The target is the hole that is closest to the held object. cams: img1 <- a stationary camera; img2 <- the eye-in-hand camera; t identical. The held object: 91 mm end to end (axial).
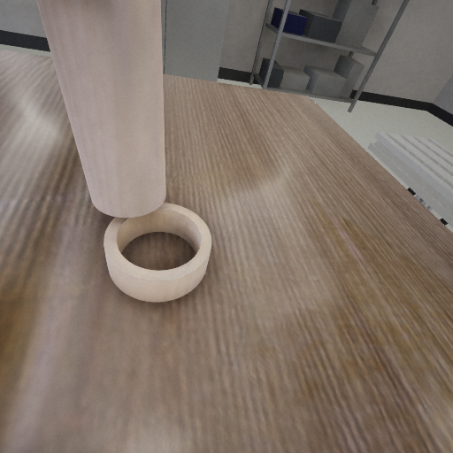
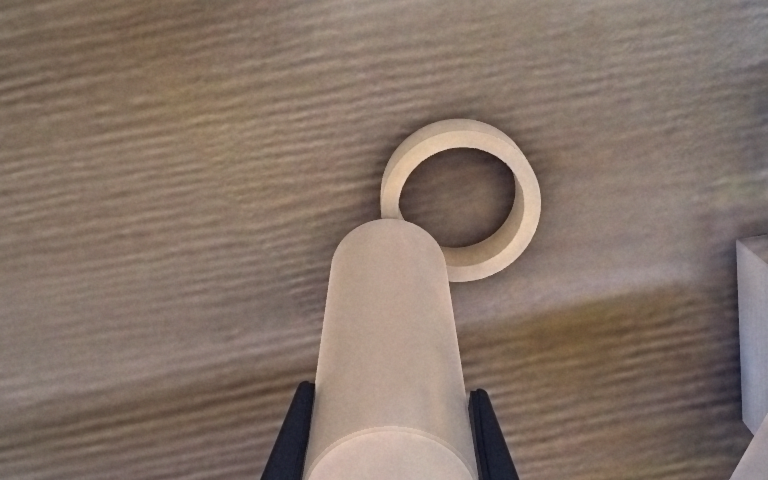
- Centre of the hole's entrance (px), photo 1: x=160, y=236
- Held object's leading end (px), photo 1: x=130, y=194
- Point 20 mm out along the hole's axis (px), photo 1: x=161, y=197
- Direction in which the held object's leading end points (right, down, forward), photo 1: [-0.14, 0.71, 0.69]
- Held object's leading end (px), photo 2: x=388, y=272
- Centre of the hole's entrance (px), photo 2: x=461, y=208
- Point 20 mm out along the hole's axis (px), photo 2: x=468, y=233
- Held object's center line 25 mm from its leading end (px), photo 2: x=389, y=316
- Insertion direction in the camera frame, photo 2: [-0.01, -0.33, 0.94]
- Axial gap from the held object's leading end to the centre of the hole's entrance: 3.3 mm
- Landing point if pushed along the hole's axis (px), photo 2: x=388, y=267
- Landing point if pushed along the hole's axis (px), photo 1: x=130, y=199

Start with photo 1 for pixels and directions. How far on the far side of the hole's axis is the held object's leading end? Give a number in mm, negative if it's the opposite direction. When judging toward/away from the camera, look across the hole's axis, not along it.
22.2

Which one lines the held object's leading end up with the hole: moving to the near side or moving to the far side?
Near side

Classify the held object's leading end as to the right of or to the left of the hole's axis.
Left

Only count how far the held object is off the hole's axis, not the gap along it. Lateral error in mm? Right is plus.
-11.6 mm

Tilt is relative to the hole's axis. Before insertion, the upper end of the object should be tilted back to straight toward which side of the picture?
Right

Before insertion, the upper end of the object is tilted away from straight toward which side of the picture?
Left

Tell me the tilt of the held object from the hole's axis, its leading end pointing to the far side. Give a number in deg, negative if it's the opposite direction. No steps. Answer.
-1.1
